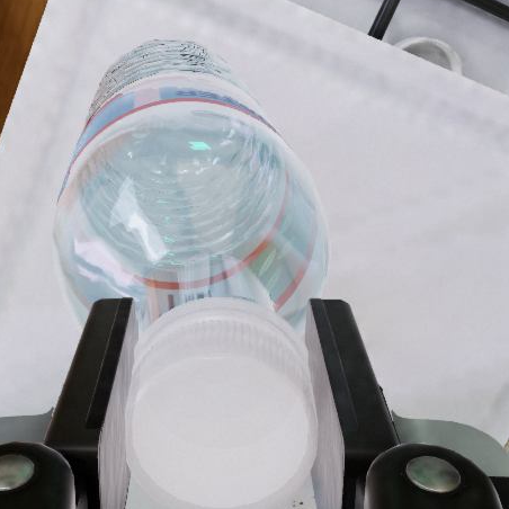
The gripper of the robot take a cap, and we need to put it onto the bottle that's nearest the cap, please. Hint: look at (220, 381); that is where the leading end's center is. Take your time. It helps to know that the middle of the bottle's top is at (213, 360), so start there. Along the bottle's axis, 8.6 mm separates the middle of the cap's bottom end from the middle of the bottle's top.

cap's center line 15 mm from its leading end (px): (219, 443)
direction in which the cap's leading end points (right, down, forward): [0.02, -0.27, 0.96]
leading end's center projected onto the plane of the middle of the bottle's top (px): (215, 352)
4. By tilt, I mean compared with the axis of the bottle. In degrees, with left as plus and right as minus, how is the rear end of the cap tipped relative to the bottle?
+7°
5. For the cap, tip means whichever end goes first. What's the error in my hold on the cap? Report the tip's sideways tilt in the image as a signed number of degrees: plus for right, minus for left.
7°
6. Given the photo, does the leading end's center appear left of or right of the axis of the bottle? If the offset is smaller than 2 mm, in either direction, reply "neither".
neither
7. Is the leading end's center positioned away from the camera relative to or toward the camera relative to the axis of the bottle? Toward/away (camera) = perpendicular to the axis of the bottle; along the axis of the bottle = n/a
toward
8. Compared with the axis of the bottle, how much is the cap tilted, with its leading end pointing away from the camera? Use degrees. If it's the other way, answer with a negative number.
2
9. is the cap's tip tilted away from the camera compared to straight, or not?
yes
